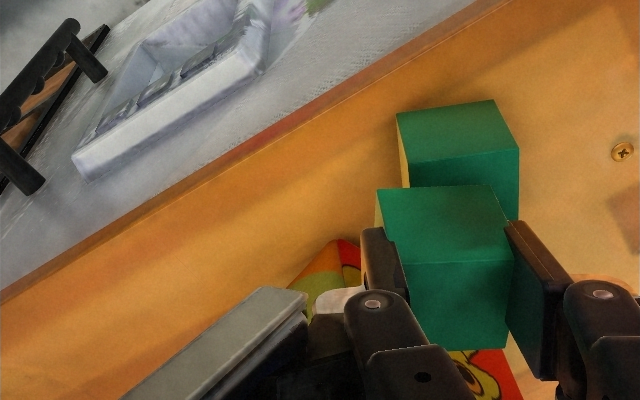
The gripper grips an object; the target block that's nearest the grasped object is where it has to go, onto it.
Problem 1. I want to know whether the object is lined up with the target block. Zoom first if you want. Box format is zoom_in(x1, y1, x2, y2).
zoom_in(250, 0, 640, 390)
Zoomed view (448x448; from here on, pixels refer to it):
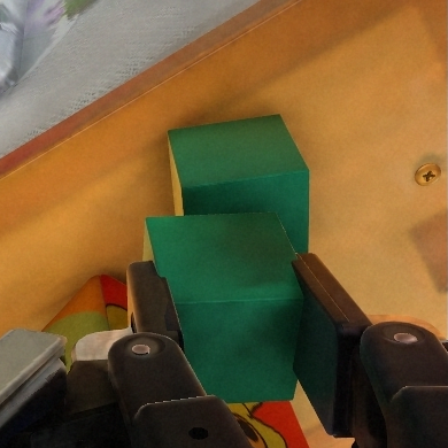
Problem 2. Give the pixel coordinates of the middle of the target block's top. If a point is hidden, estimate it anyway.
(247, 231)
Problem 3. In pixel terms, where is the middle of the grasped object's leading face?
(205, 265)
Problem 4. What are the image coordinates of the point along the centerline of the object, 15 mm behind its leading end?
(218, 308)
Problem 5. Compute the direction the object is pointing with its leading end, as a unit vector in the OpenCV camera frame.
[-0.07, -0.58, 0.81]
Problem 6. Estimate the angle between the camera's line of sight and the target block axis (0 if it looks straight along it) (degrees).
36
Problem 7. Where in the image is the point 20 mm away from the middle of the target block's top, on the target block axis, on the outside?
(265, 283)
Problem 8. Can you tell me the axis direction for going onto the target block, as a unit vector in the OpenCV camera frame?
[-0.02, -0.56, 0.83]
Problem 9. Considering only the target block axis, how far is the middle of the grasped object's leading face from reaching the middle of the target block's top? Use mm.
8 mm
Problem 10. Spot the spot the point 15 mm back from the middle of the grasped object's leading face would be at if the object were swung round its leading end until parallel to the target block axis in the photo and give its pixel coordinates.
(215, 307)
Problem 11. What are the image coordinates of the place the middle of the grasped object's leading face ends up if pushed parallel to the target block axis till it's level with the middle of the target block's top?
(199, 244)
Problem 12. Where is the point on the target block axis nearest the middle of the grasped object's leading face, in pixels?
(254, 251)
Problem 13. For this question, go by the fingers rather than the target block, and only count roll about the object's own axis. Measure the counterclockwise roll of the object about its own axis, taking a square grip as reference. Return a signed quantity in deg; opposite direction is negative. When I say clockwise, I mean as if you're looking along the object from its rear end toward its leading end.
-2
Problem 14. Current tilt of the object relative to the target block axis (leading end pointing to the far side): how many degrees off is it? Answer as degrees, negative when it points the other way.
-2
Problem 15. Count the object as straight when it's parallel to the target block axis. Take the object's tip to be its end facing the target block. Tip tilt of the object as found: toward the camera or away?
As found, the tip is tilted 2° toward the camera.
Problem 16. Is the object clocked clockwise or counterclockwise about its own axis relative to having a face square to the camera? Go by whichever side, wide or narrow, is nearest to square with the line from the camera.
Clockwise
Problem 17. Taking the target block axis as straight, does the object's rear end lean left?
No
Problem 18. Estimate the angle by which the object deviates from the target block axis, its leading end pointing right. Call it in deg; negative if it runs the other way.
-2
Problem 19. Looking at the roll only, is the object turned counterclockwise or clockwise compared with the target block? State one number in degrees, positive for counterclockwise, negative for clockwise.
-8
